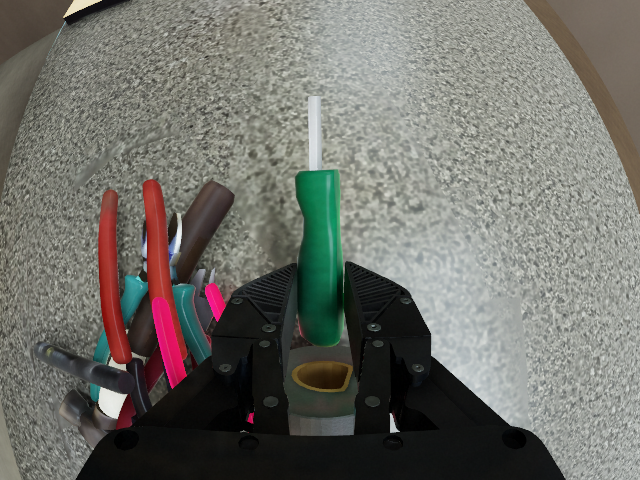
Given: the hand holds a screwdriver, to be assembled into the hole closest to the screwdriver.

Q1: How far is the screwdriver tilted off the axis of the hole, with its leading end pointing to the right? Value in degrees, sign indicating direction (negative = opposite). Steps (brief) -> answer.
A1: Leading end at [323, 342]
50 mm back along its center line: [321, 258]
If it were straight, that would be at [322, 256]
The difference has a component of 1.7 px to the left
At about 1.93 px/mm, that's 1.7 / 1.93 = 0.9 mm
Its back end leans asin(0.9 / 50) = 1° that way, so its leading end points to the right
=> 1
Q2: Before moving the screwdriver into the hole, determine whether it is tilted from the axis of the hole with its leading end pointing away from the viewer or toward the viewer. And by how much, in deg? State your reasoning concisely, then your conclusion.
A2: If it were straight, the screwdriver would be seen about 63° from end-on
It's seen about 58° from end-on
Its back end leans 63 - 58 = 5° toward the viewer, so its leading end points away from the viewer
=> 5 deg away
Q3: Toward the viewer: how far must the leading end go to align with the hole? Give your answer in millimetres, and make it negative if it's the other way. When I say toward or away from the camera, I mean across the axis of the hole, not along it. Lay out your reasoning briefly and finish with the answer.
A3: Leading end at [323, 342], hole at [324, 375]
Gap along the axis ≈ 11.7 mm
Pushed straight in, it lands at [324, 359]
Its miss has a component of 15.3 px away from the viewer
Scale that way ≈ 0.91 px/mm
Offset = 15.3 / 0.91 = 16.8 mm
=> 16.8
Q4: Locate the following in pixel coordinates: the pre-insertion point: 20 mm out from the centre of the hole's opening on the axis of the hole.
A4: [324, 342]
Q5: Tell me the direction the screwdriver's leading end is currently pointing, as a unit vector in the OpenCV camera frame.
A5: [0.03, 0.97, 0.24]
